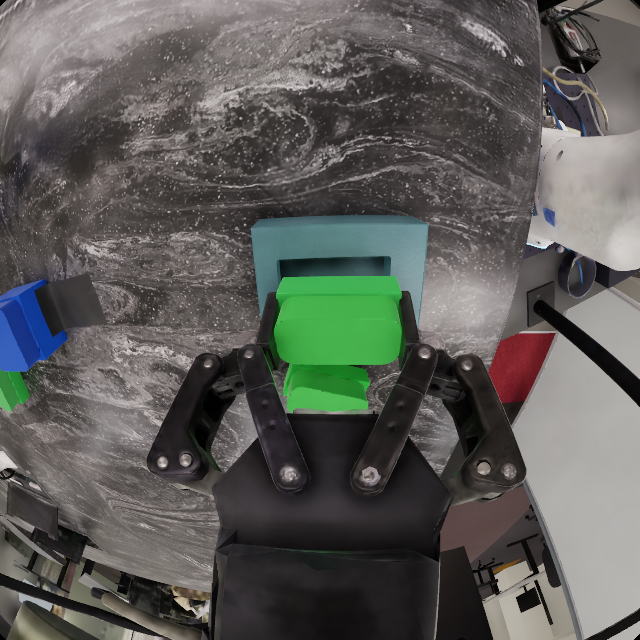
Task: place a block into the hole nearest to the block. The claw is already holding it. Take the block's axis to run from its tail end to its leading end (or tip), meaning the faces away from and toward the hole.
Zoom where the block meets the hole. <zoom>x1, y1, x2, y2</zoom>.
<zoom>230, 180, 420, 370</zoom>
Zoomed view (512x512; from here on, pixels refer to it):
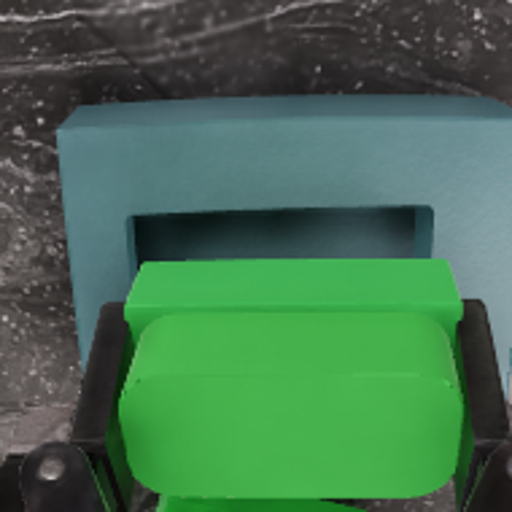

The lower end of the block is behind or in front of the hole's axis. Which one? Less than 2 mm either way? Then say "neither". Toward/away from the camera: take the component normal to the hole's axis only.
Behind

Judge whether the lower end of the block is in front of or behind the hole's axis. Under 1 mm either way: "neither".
Behind

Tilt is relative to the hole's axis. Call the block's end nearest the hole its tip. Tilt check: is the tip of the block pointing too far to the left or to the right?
right

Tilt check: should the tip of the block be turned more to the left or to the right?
left

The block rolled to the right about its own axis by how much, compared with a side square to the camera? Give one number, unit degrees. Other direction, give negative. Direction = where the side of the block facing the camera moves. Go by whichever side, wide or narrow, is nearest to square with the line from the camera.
-3

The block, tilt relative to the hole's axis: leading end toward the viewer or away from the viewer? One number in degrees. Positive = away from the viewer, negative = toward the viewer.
-6

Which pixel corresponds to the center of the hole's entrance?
(282, 285)

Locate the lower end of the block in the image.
(295, 324)

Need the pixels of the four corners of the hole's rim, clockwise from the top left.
(124, 215), (434, 205), (425, 351), (137, 363)

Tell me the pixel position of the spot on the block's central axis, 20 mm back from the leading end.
(293, 379)

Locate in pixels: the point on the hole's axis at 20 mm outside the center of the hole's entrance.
(291, 320)

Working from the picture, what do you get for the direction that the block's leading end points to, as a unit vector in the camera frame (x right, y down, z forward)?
[0.08, -0.57, 0.82]

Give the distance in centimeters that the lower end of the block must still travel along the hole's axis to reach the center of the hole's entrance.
1.1 cm

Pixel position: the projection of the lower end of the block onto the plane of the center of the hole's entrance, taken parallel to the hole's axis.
(291, 305)

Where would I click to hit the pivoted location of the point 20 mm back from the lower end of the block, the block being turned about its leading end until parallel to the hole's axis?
(306, 366)
